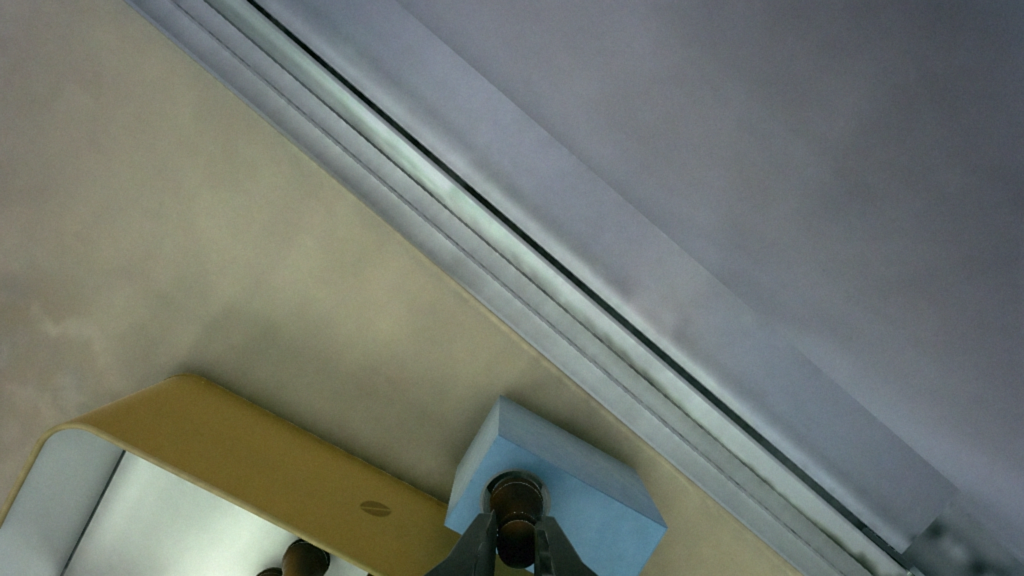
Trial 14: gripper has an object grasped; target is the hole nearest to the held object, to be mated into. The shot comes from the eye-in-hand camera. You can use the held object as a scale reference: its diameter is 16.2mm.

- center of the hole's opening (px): (515,502)
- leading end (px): (516,498)
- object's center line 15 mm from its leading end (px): (517,525)
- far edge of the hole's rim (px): (516,534)
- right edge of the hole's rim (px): (548,501)
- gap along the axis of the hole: 1.7 mm
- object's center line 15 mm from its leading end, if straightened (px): (517,525)
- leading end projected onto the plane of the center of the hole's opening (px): (516,495)
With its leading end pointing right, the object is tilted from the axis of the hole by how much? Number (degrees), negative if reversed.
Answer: -1
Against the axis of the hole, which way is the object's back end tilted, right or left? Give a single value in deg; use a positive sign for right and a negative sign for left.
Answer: 1
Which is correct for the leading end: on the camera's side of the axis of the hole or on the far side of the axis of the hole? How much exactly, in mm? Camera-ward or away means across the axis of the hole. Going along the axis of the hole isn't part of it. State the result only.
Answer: 2.4 mm to the camera's side
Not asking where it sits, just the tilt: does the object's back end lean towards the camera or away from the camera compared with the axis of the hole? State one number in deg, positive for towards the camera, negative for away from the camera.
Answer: 0
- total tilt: 1°
